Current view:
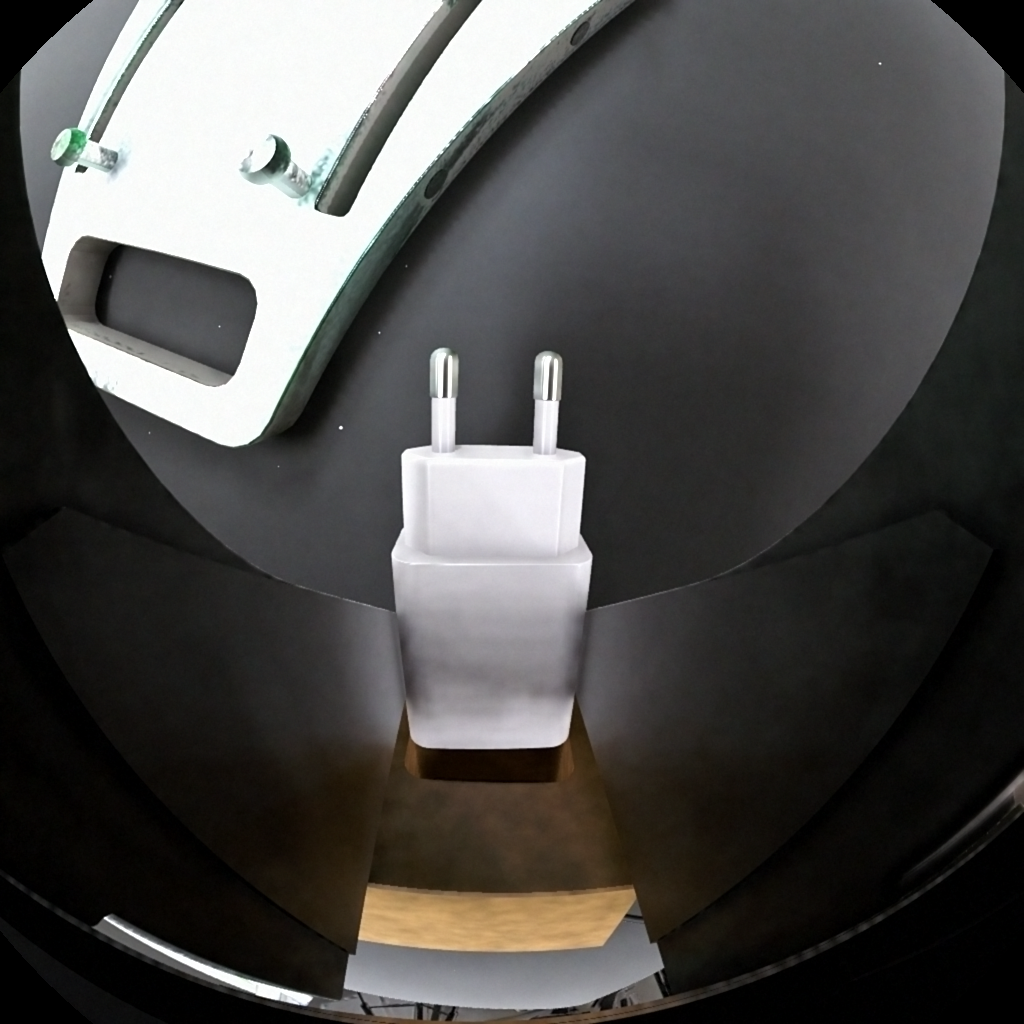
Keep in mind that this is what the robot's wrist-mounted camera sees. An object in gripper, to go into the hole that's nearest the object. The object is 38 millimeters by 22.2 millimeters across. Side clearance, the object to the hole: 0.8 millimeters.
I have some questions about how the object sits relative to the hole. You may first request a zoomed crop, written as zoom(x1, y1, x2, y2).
zoom(170, 260, 800, 890)
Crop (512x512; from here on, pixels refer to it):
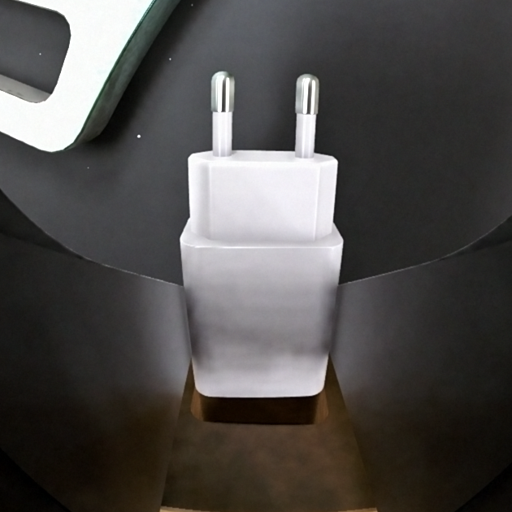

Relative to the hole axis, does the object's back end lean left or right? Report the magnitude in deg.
1 degree left

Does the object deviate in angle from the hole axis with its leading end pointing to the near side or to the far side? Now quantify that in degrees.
1 degree to the near side

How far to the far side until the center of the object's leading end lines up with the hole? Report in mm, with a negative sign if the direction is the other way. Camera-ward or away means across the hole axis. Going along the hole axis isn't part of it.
-6.4

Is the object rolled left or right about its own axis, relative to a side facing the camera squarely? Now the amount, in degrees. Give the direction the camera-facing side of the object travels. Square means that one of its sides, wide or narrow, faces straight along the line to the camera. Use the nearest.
2 degrees right

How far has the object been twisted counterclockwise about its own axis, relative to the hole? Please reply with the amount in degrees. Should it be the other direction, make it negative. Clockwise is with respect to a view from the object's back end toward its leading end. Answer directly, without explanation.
+2
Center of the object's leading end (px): [259, 371]
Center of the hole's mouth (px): [259, 394]
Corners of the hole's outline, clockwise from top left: [199, 364], [320, 367], [330, 424], [188, 420]
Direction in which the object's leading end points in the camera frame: [-0.04, 0.95, 0.31]
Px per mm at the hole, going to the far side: 2.4
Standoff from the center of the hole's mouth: 3.5 mm
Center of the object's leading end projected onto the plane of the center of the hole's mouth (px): [259, 379]
